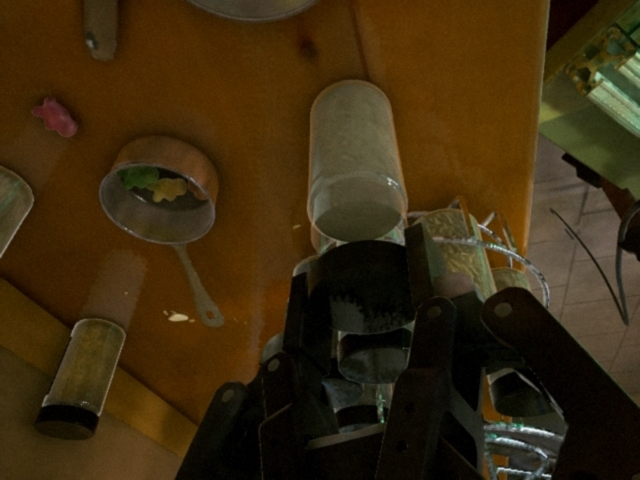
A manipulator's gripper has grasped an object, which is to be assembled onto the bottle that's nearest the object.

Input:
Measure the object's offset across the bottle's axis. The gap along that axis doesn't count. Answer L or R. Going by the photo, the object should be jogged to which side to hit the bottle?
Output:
L
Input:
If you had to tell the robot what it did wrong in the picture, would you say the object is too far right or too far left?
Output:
I'd say it's too far right.
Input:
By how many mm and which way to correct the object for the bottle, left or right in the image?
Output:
2 mm left
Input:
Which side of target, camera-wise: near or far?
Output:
Far.
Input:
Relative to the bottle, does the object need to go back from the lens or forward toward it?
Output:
Forward toward the lens, 3 mm.
